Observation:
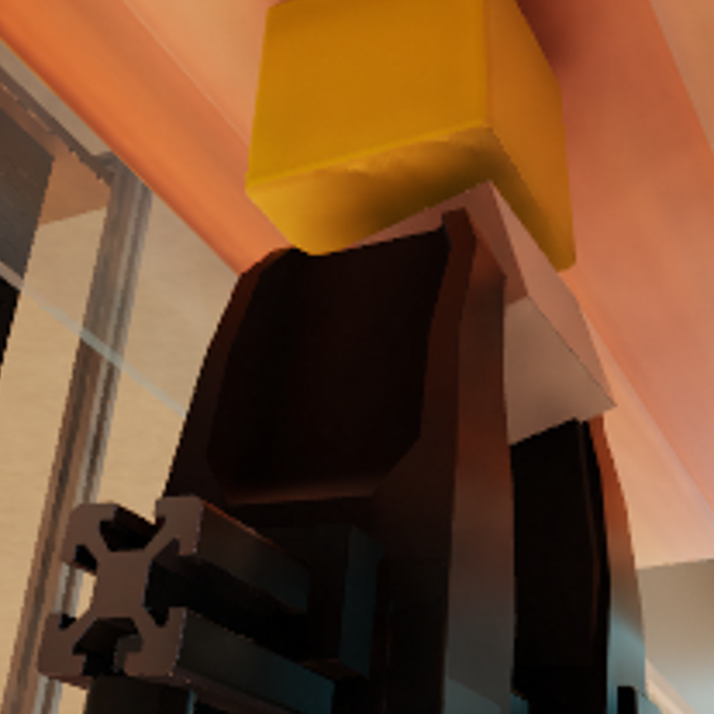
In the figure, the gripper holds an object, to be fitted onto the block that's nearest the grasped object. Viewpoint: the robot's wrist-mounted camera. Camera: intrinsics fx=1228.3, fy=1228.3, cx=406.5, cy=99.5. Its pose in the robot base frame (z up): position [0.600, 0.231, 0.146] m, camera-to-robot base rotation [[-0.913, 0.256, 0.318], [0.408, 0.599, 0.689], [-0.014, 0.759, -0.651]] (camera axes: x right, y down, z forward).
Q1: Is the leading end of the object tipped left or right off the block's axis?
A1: left

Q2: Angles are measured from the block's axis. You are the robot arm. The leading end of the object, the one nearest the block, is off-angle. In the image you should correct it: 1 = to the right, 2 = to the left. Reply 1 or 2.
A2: 1

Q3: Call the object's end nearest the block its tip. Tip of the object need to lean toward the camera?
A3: Yes

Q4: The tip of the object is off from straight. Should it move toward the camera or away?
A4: toward

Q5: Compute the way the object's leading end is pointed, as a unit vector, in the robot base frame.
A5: [0.22, -0.06, -0.97]

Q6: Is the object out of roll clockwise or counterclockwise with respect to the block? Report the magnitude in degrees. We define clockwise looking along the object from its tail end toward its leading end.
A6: counterclockwise, 1°

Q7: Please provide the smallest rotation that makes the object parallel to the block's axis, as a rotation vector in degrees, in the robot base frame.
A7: [4, 13, 0]

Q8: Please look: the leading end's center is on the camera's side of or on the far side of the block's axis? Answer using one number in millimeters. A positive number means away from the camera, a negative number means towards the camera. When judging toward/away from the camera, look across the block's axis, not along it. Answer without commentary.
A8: 2.9
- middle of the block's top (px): (415, 233)
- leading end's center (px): (420, 296)
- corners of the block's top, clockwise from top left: (236, 192), (490, 124), (581, 271), (355, 321)
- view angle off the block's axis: 56°
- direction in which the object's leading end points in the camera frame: [-0.22, -0.72, 0.66]
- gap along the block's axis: 6.6 mm
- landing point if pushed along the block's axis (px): (420, 247)
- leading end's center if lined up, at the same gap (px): (415, 282)
